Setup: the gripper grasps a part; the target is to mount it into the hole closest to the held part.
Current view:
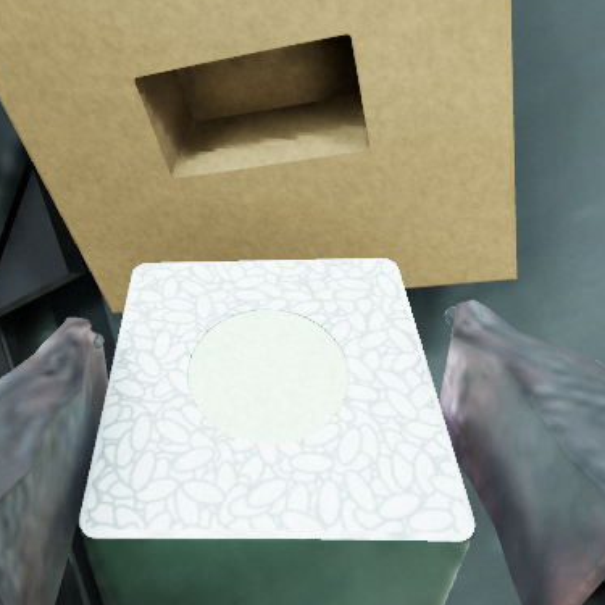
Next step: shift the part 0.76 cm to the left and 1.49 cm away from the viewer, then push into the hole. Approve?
No. That move goes the wrong way. Tilt the part's tail end 7.3° to the left, pivoting on its leading end. Roll it 13.0° anticlockwise, as seen from its tail end. Move the part 0.76 cm to the left and 1.49 cm toward the viewer. Then guide it straight in.

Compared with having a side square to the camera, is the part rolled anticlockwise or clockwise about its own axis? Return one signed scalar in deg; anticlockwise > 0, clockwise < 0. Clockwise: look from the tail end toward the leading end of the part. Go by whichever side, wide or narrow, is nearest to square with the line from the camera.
-0.5

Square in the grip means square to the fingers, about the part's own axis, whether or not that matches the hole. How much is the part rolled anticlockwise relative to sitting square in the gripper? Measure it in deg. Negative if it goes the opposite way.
0.3

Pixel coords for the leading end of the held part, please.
(264,309)

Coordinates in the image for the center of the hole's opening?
(252,113)

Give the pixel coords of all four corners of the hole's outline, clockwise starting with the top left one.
(132,77), (350,32), (370,149), (172,179)

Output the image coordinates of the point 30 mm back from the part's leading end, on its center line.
(270,514)

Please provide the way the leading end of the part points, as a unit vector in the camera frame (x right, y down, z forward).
[0.03, -0.61, 0.79]

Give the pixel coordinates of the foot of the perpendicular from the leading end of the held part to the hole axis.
(225,224)

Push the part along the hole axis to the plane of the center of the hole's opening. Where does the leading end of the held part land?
(280,188)
